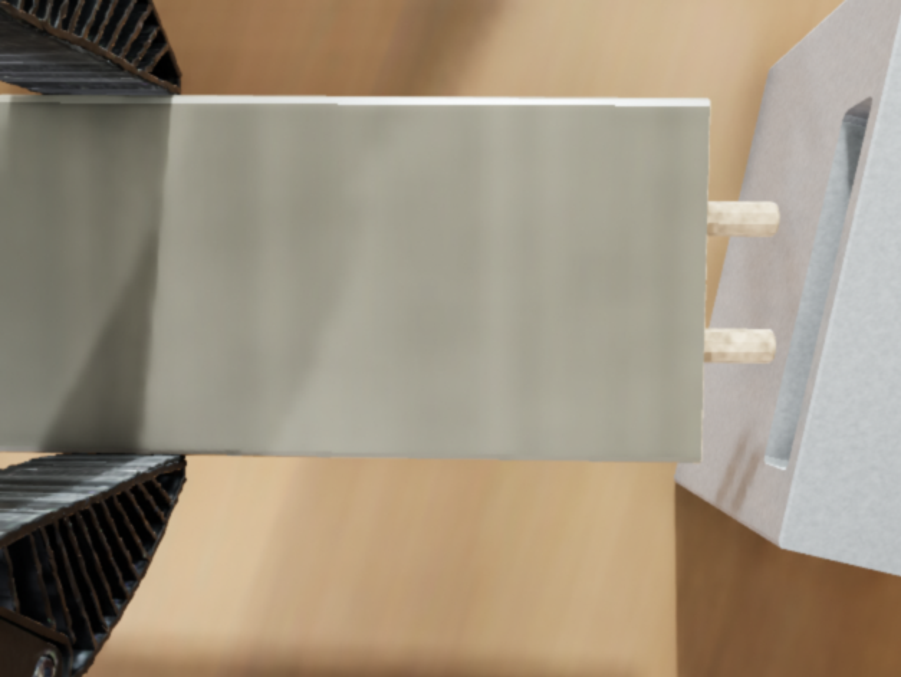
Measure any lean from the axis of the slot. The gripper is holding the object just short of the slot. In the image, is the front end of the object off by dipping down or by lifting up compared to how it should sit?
up
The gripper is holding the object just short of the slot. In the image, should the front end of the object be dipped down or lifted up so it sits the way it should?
down
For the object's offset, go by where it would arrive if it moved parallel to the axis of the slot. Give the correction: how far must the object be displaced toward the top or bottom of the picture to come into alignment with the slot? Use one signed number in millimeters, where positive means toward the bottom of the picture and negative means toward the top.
-1.4 mm
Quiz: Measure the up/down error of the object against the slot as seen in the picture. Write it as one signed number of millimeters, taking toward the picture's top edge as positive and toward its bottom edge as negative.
-1.4 mm
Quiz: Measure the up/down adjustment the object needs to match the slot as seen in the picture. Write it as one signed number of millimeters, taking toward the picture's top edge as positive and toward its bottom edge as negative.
+1.4 mm
